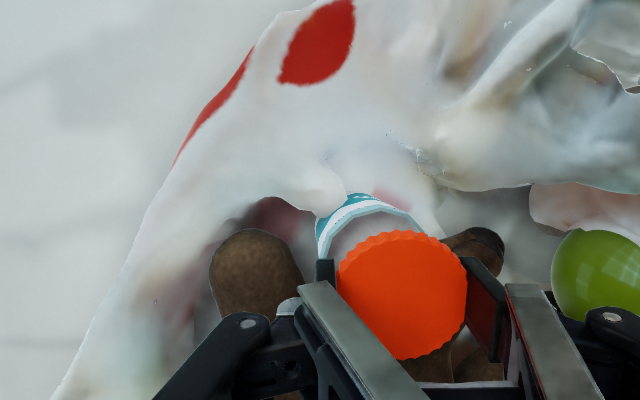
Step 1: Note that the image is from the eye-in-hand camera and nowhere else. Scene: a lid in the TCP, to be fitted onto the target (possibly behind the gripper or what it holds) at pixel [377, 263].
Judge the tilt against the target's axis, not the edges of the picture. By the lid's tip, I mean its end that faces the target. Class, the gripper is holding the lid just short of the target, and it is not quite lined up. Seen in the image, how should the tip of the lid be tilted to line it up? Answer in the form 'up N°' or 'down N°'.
down 3.2°
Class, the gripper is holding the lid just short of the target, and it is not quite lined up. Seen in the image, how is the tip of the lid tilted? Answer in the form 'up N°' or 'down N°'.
up 3.2°
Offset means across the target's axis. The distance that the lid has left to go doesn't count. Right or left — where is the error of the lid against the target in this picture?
Right
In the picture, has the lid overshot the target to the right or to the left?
It has overshot to the right.
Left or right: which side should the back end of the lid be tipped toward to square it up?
Right
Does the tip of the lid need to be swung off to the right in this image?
No.
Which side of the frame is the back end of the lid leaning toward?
Left
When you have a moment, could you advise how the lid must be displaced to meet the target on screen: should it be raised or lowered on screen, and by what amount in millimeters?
Raised, 8.3 mm
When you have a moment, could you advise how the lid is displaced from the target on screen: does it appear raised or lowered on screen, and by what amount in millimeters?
Lowered, 8.3 mm
